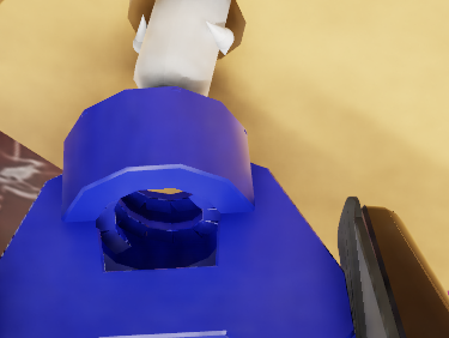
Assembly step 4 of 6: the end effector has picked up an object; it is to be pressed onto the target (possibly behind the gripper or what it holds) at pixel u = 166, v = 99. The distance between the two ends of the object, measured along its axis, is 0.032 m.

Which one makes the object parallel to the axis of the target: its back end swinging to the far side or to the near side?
Far side

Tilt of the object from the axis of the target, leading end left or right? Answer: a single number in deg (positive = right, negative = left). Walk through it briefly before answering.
Leading end at (156, 148)
20 mm back along its center line: (161, 289)
If it were straight, that would be at (117, 291)
The difference has a component of 42.2 px right
At about 9.5 px/mm, that's 42.2 / 9.5 = 4.4 mm
Its back end leans asin(4.4 / 20) = 13° that way, so its leading end points left
So: -13

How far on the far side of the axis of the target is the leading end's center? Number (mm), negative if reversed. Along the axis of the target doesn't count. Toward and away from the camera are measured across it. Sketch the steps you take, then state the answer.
Leading end at (156, 148), target at (166, 99)
Gap along the axis ≈ 3.7 mm
Pushed straight on, it lands at (162, 125)
Its miss has a component of 25.5 px to the far side
Scale that way ≈ 5.54 px/mm
Offset = 25.5 / 5.54 = 4.6 mm
So: +4.6

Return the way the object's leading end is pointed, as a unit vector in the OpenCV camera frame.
[-0.01, -0.72, 0.70]

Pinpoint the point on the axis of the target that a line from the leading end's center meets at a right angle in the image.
(159, 123)
